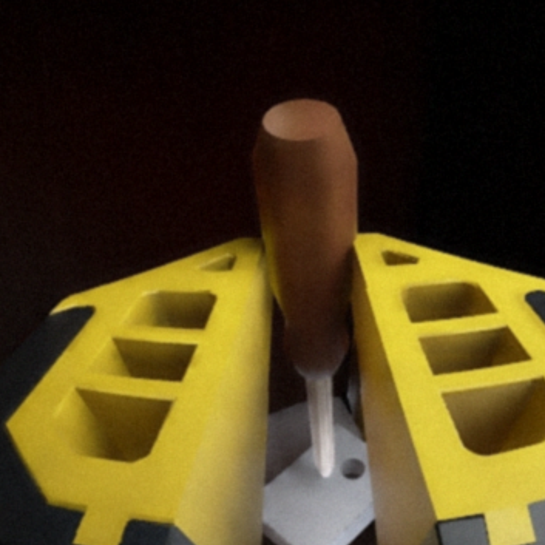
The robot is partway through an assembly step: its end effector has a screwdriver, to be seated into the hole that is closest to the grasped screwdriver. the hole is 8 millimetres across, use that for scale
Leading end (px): [325, 473]
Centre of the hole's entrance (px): [352, 468]
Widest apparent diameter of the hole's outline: 25 px
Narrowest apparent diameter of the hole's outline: 21 px
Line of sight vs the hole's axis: 20.2 deg
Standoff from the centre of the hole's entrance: 5 mm
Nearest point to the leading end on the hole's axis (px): [352, 464]
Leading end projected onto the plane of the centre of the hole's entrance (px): [326, 477]
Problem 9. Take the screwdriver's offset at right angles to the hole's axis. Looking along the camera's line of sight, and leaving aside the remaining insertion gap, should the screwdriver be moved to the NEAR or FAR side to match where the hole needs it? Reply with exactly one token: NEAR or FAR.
FAR
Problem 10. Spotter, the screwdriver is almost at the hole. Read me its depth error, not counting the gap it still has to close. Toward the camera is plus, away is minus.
+3 mm
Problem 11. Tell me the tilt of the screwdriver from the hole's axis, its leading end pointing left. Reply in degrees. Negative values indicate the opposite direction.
+0.2
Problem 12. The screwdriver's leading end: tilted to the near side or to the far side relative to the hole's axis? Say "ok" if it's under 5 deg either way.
ok
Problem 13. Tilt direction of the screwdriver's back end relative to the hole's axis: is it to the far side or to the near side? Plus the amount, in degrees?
Far side, 0.8 deg
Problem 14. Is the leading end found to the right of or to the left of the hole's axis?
Left
